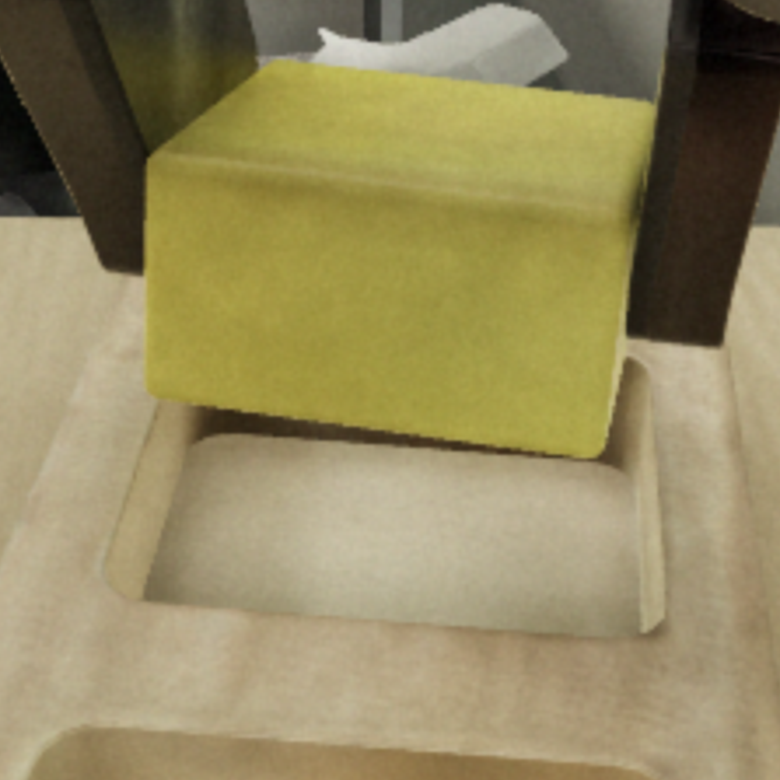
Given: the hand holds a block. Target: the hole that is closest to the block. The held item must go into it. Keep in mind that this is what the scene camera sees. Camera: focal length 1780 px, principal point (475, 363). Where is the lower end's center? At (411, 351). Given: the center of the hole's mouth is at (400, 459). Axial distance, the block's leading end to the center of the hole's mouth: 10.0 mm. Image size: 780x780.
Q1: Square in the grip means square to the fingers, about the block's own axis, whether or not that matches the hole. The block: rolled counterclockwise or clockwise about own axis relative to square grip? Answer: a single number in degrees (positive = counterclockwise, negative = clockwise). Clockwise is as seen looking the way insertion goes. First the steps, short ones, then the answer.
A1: Across its lower end, its midline runs from (206, 324) to (621, 379)
Square in the fingers, that would run from (205, 326) to (621, 378)
So it's rolled about 1° clockwise
=> -1
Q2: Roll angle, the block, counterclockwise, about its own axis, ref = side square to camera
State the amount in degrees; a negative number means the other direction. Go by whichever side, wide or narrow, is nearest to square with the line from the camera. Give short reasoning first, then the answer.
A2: Across its lower end, its midline runs from (206, 324) to (621, 379)
Square to the camera, that would run from (199, 337) to (621, 366)
So it's rolled about 9° clockwise
=> -9
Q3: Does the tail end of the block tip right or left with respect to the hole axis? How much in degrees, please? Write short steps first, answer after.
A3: Lower end at (411, 351)
10 mm back along its center line: (420, 222)
If it were straight, that would be at (417, 231)
The difference has a component of 2.5 px right
At about 14.02 px/mm, that's 2.5 / 14.02 = 0.2 mm
Its tail end leans asin(0.2 / 10) = 1° that way, so its lower end points left
=> 1° right
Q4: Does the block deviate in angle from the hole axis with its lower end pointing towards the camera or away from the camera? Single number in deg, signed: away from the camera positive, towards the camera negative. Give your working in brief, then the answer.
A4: If it were straight, the block would be seen about 59° from end-on
It's seen about 68° from end-on
Its tail end leans 68 - 59 = 9° away from the camera, so its lower end points towards the camera
=> -9
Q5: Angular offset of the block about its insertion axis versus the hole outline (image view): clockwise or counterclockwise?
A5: clockwise
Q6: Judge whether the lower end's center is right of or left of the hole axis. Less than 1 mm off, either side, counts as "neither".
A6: neither
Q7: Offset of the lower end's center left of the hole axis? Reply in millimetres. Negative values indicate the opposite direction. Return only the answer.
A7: -0.4
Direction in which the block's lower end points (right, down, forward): [-0.08, 0.92, 0.38]
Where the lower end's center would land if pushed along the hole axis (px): (405, 463)
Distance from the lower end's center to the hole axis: 0.7 mm
